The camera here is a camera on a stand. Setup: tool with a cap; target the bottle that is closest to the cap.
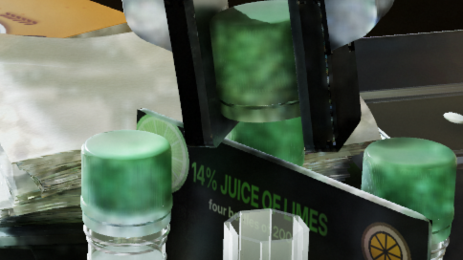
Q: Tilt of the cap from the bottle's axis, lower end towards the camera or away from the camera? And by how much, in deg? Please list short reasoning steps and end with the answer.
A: Lower end at (272, 105)
20 mm back along its center line: (263, 23)
If it were straight, that would be at (275, 23)
The difference has a component of 0.6 px away from the camera
At about 1.19 px/mm, that's 0.6 / 1.19 = 0.5 mm
Its tail end leans asin(0.5 / 20) = 1° that way, so its lower end points towards the camera
Final answer: 1 deg towards
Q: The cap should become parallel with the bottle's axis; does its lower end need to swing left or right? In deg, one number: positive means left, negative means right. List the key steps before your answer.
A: Lower end at (272, 105)
20 mm back along its center line: (263, 23)
If it were straight, that would be at (275, 23)
The difference has a component of 12.1 px left
At about 4.34 px/mm, that's 12.1 / 4.34 = 2.8 mm
Its tail end leans asin(2.8 / 20) = 8° that way, so its lower end points right
Final answer: +8
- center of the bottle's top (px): (266, 225)
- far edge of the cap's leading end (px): (273, 89)
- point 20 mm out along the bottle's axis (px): (269, 149)
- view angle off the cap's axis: 72 deg
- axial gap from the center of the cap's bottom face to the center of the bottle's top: 31.3 mm
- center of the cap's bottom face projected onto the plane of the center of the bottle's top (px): (268, 225)
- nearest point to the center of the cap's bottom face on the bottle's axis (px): (270, 105)
